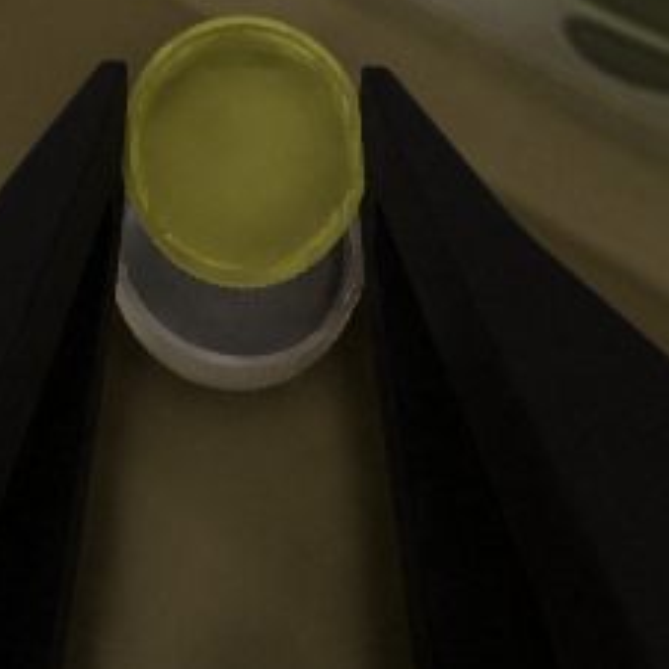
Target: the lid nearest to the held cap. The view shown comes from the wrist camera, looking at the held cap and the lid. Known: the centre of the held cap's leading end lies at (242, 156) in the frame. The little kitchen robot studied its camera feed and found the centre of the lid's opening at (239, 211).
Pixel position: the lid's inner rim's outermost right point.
(365, 244)
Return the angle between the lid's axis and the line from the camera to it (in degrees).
24
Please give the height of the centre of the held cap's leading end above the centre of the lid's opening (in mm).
23.7
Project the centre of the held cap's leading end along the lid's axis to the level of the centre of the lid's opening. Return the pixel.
(227, 235)
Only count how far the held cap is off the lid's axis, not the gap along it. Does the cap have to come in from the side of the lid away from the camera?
No
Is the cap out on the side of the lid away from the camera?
No
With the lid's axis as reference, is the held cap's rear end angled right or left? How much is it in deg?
1 degree left
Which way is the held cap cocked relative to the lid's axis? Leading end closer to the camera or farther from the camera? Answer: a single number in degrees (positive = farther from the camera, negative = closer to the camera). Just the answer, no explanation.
+16
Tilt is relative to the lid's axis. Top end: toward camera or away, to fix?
away
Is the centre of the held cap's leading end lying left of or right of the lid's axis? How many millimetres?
1.1 mm left
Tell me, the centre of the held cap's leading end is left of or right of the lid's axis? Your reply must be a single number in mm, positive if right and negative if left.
-1.1
